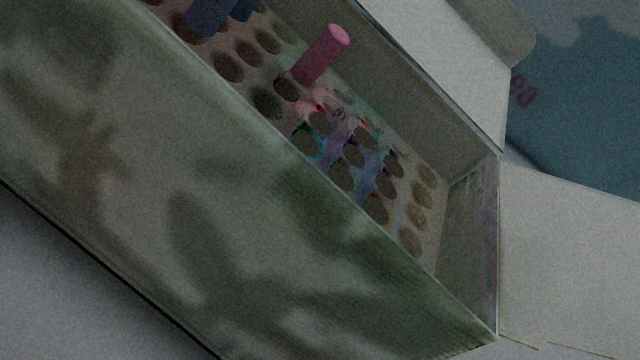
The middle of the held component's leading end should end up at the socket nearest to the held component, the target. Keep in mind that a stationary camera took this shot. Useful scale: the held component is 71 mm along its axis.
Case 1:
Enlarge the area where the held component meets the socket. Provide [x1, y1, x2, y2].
[150, 0, 250, 100]
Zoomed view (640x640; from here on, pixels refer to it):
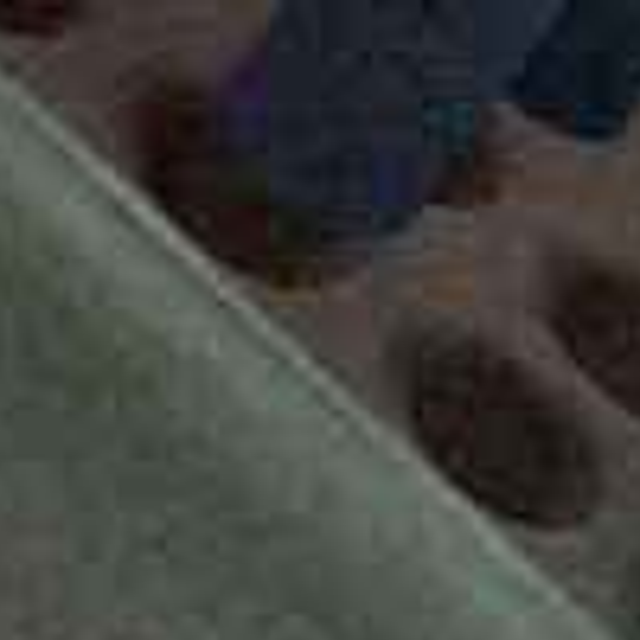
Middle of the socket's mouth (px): (249, 205)
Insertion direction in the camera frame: [-0.61, 0.52, 0.59]
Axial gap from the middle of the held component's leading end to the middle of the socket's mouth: 2.0 mm
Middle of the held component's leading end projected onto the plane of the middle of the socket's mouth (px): (299, 191)
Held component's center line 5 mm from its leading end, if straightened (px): (378, 62)

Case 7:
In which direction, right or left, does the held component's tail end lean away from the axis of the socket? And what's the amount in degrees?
2° right

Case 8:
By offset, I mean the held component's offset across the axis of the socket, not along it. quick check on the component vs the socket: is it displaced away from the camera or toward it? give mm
away from the camera, 2.9 mm

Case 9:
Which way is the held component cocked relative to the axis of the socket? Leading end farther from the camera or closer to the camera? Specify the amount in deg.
1° closer
